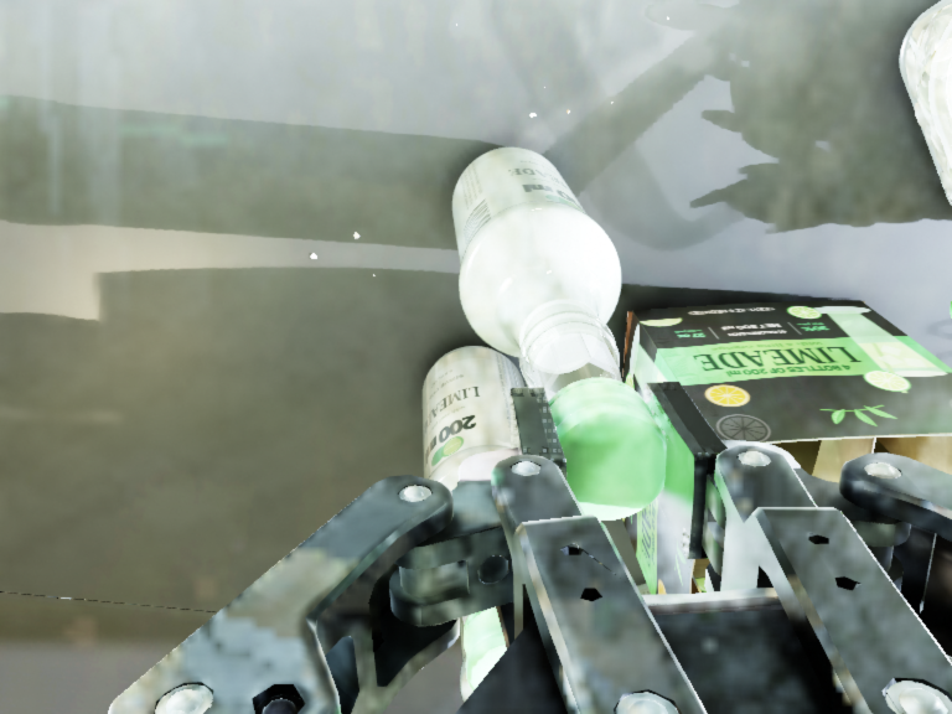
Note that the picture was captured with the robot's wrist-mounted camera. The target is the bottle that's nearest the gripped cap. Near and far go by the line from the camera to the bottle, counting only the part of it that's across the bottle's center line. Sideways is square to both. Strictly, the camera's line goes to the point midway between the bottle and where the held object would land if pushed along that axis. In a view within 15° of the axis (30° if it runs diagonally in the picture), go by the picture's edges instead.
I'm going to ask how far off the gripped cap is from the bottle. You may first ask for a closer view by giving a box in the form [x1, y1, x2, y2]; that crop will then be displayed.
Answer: [490, 310, 700, 520]
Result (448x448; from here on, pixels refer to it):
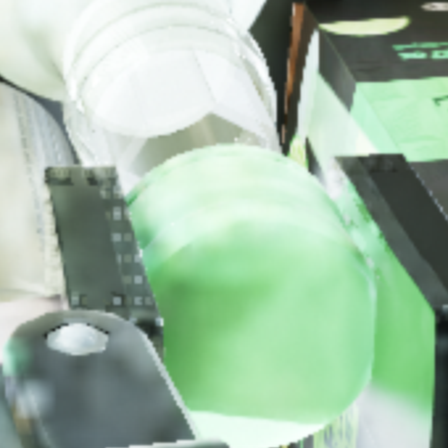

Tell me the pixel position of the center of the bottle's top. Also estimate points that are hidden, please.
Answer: (198, 184)

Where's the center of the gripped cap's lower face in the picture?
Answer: (222, 254)

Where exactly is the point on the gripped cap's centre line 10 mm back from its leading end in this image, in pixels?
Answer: (240, 302)

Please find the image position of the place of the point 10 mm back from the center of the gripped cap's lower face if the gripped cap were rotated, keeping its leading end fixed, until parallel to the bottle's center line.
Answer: (243, 310)

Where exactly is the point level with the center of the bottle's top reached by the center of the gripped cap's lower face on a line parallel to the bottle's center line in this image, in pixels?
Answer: (200, 198)

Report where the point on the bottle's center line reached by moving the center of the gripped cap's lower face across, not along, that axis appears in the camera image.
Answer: (220, 239)

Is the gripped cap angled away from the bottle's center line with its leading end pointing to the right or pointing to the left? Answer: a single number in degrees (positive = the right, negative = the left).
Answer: 0

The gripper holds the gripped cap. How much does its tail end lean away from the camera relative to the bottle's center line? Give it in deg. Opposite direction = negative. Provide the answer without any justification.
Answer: -6

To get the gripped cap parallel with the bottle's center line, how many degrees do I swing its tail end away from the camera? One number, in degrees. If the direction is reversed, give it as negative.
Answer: 6

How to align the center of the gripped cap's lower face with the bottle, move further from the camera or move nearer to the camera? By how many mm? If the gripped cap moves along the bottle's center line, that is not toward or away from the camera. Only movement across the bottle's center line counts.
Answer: 1.8 mm nearer

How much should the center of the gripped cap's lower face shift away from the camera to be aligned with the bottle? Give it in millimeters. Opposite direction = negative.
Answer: -1.8
